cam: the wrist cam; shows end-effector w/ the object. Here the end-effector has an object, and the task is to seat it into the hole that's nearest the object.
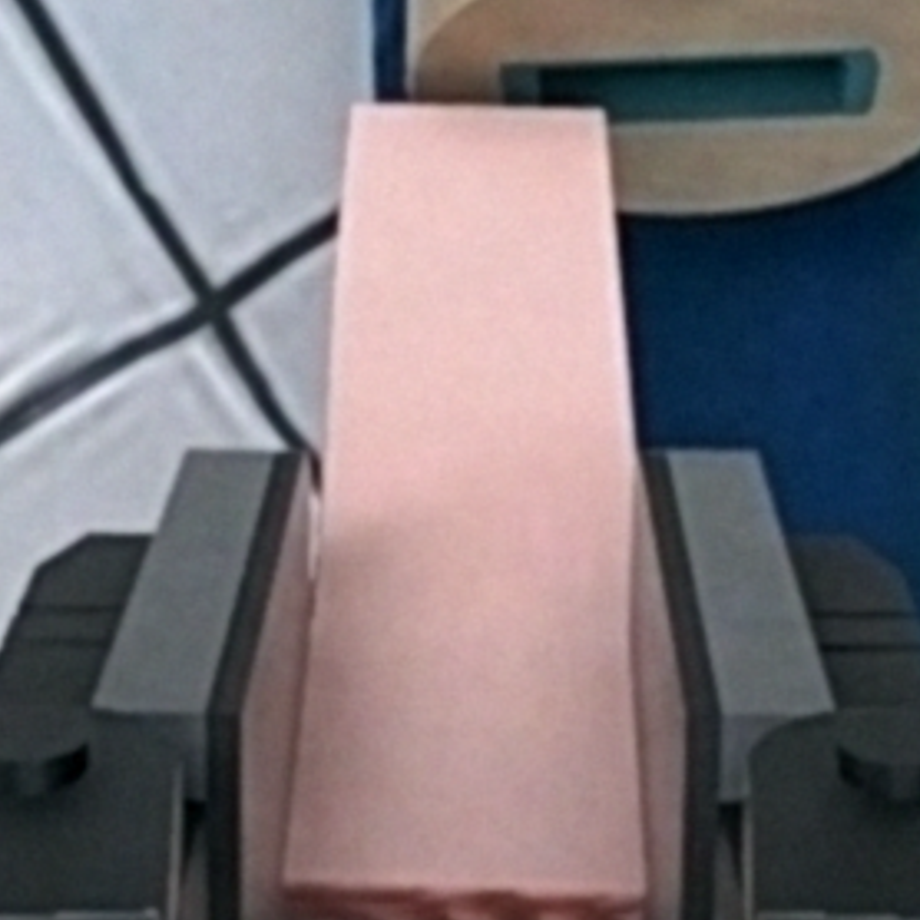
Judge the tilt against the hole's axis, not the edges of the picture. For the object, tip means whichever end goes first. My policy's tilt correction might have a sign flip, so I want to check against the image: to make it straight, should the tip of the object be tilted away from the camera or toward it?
The tip should be tilted toward the camera.
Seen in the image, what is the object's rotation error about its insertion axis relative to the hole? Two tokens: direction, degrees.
clockwise 6
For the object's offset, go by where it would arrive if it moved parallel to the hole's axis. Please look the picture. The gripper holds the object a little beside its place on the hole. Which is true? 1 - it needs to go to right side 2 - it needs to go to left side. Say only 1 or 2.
1
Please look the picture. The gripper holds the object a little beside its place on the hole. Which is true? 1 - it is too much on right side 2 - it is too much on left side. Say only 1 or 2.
2
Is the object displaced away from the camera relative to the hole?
No
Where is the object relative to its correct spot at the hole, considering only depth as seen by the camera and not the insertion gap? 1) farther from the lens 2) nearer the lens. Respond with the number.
2
